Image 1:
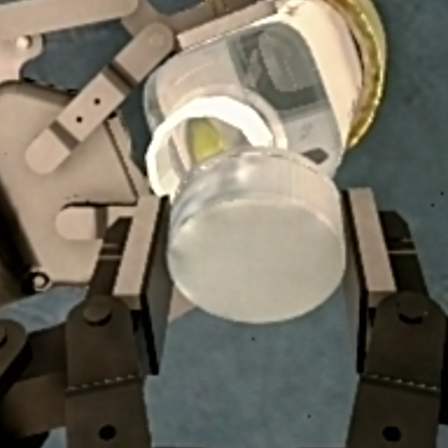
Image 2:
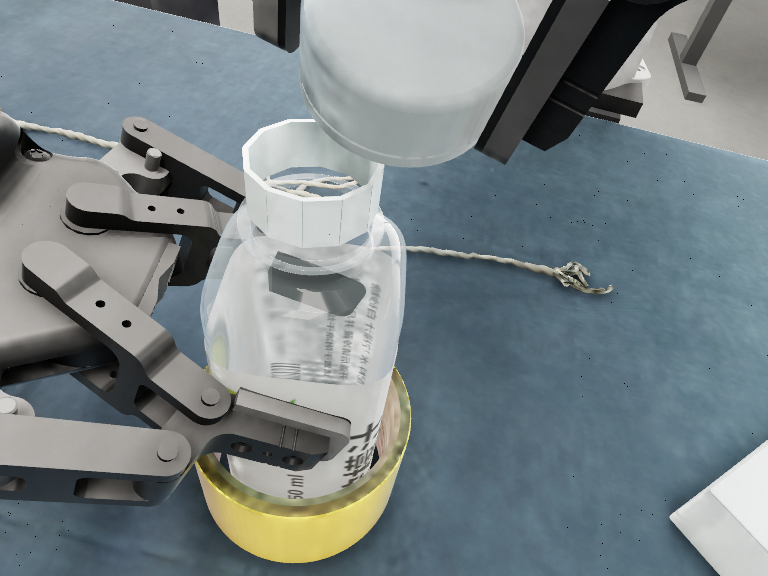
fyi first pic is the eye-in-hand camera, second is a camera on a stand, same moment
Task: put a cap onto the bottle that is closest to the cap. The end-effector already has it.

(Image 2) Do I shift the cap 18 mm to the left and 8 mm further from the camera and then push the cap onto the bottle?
No. Swing the cap's back end 22° further from the camera, pivoting on its leading end. Then make that move, and push it straight on.
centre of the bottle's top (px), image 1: (205, 169)
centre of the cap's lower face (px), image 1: (255, 212)
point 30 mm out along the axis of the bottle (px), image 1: (174, 209)
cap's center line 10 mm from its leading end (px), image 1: (255, 241)
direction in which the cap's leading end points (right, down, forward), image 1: [0.06, -0.61, 0.79]
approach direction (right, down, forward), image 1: [0.26, -0.31, 0.92]
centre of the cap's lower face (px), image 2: (399, 81)
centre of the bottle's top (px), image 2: (313, 156)
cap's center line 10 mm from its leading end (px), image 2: (408, 45)
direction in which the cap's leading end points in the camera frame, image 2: [-0.14, 0.34, 0.93]
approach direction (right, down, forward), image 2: [-0.12, 0.67, 0.74]
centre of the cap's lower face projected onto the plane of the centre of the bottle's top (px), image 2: (384, 184)
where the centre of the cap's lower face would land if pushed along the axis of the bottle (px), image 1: (274, 176)
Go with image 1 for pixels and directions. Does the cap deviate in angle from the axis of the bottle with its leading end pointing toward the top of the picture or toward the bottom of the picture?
up
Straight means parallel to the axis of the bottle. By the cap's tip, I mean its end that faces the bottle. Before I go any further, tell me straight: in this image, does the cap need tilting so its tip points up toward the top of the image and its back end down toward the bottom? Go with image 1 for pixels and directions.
No
